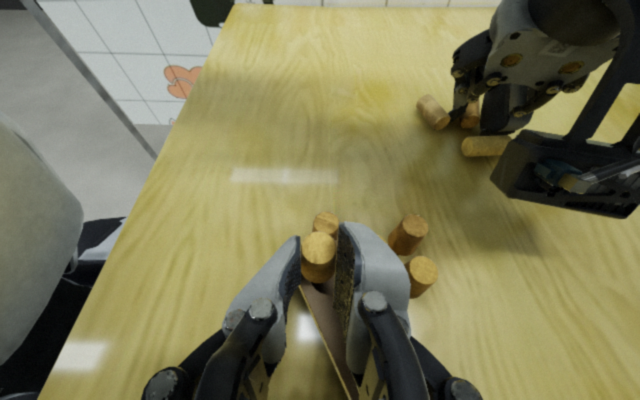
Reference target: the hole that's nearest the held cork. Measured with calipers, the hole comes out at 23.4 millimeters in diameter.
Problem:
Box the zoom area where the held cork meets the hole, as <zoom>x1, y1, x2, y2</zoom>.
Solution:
<zoom>280, 230, 380, 330</zoom>
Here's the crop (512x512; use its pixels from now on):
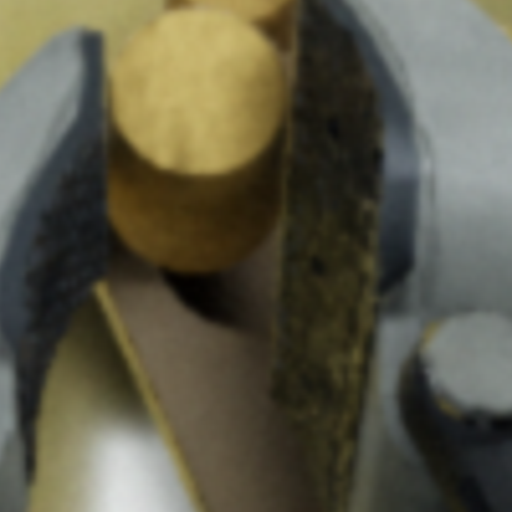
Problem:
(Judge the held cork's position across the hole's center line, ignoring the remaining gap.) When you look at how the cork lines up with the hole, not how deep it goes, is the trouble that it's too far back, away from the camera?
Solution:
Yes
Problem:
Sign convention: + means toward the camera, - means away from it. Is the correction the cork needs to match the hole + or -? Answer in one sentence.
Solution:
The correction is +.
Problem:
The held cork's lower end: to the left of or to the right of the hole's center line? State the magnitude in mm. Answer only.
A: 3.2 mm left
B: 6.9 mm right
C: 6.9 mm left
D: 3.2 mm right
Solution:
C
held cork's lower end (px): (194, 177)
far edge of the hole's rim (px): (255, 132)
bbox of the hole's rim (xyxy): [150, 132, 347, 331]
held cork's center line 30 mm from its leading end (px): (198, 88)
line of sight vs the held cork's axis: 16°
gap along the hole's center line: 2.3 mm
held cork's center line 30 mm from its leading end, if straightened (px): (196, 82)
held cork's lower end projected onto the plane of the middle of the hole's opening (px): (194, 183)
